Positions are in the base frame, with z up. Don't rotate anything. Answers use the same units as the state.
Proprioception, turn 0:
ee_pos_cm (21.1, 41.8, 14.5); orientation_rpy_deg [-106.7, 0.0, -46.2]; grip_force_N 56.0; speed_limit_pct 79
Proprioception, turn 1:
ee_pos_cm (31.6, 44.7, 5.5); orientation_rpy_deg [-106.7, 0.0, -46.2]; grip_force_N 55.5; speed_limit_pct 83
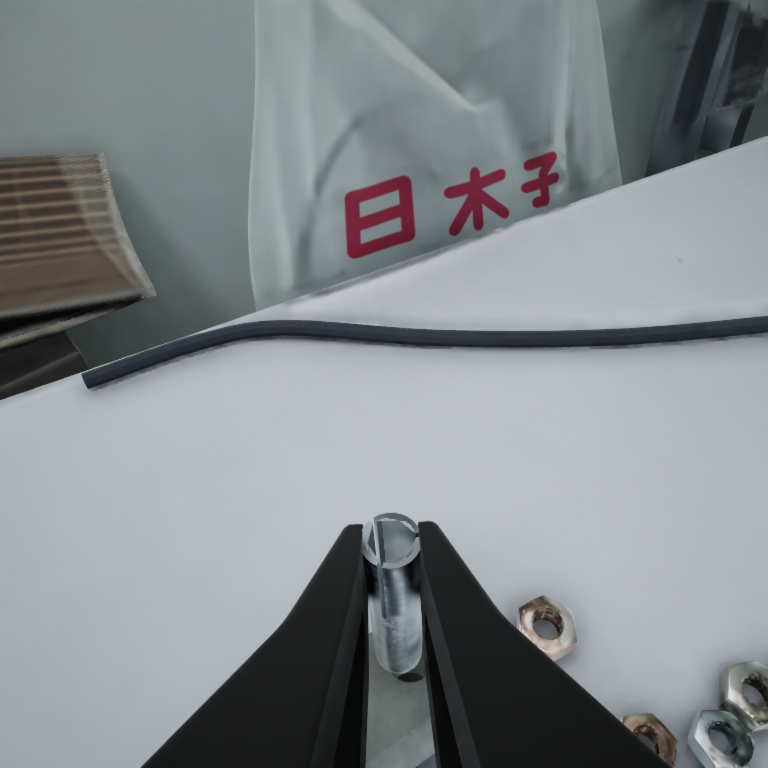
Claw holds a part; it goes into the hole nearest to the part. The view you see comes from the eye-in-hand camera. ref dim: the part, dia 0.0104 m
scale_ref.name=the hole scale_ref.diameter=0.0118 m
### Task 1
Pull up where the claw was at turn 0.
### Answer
(21.1, 41.8, 14.5)
